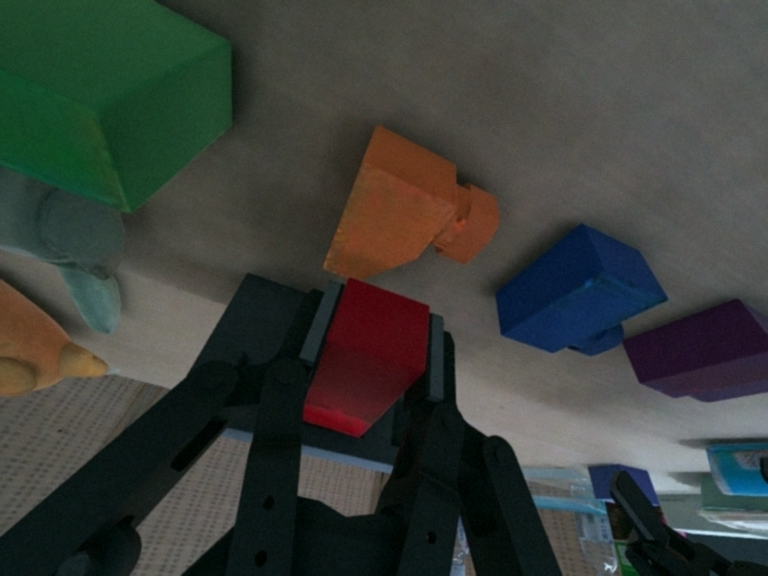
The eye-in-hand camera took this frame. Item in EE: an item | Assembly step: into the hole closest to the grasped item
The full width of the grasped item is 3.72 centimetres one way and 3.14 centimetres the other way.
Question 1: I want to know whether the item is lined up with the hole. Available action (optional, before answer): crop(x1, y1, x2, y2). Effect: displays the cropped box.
crop(250, 280, 460, 490)
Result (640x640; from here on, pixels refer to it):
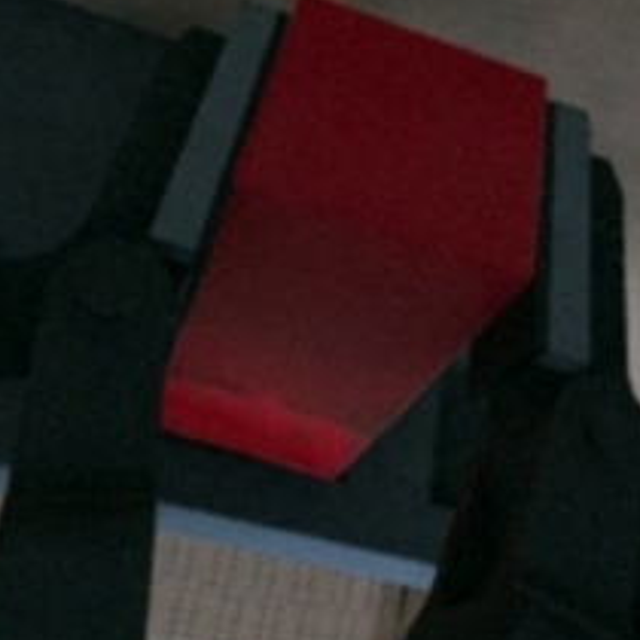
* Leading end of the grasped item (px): x=265, y=374
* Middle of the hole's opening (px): x=272, y=373
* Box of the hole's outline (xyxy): [154, 270, 373, 483]
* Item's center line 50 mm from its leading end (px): x=326, y=268
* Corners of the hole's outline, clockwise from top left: x=204, y=270, x=373, y=319, x=345, y=483, x=154, y=435
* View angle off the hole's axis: 20 deg
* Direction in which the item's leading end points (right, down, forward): [-0.31, 0.63, 0.71]
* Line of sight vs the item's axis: 21 deg
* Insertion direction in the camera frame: [-0.39, 0.54, 0.75]
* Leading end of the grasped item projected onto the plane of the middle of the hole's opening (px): x=262, y=377
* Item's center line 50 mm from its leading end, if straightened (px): x=348, y=299

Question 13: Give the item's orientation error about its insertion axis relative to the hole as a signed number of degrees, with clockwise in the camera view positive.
3°

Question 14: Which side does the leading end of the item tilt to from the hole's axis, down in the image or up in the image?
Down

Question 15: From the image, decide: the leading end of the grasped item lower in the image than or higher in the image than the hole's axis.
Lower

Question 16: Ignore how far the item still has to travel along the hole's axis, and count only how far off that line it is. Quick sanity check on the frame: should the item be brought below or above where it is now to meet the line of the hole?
Above

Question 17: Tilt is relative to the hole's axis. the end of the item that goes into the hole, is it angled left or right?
right

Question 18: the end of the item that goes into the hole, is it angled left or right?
right

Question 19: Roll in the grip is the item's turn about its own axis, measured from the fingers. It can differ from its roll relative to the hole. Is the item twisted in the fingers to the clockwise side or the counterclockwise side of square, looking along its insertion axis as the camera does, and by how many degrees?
the clockwise side, 2 degrees

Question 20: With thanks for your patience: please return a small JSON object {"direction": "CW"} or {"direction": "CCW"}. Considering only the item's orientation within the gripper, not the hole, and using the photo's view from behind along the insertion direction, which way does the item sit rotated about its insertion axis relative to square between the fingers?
{"direction": "CW"}
